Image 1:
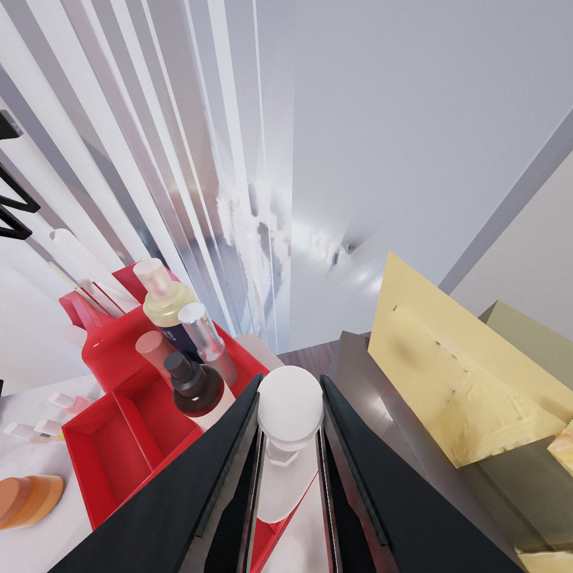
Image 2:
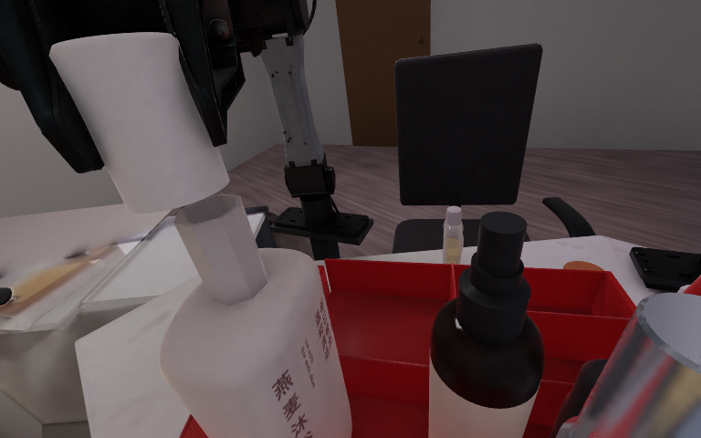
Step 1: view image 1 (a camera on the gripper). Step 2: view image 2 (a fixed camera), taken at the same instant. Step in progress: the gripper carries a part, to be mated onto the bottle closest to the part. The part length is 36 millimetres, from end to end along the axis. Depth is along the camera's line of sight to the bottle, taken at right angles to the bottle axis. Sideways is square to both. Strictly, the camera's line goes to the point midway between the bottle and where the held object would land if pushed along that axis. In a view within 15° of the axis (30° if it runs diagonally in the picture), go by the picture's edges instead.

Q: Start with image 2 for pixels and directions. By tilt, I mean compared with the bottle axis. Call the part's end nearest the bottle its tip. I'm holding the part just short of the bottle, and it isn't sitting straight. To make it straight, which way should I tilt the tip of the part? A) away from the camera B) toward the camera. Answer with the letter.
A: A
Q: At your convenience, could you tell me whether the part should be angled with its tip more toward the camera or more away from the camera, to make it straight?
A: Away
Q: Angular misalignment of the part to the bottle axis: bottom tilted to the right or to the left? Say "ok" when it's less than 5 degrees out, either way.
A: ok
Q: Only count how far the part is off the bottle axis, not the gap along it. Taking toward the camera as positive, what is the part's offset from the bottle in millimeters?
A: 5.6 mm
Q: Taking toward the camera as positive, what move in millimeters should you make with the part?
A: -5.6 mm
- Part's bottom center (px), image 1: (290, 417)
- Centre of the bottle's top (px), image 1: (280, 435)
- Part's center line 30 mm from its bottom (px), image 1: (289, 403)
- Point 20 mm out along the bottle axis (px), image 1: (279, 427)
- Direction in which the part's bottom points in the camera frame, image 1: [0.02, 0.66, 0.75]
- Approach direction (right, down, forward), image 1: [0.01, 0.70, 0.71]
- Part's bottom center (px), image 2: (181, 191)
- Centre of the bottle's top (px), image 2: (208, 208)
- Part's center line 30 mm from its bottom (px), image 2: (130, 71)
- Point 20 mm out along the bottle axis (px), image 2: (182, 146)
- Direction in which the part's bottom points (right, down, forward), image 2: [0.14, 0.88, 0.46]
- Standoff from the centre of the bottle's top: 9.7 mm
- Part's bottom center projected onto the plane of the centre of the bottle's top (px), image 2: (194, 221)
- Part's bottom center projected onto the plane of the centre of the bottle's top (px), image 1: (289, 421)
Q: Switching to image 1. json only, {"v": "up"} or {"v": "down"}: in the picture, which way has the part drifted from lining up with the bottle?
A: {"v": "up"}
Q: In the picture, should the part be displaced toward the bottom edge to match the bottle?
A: Yes
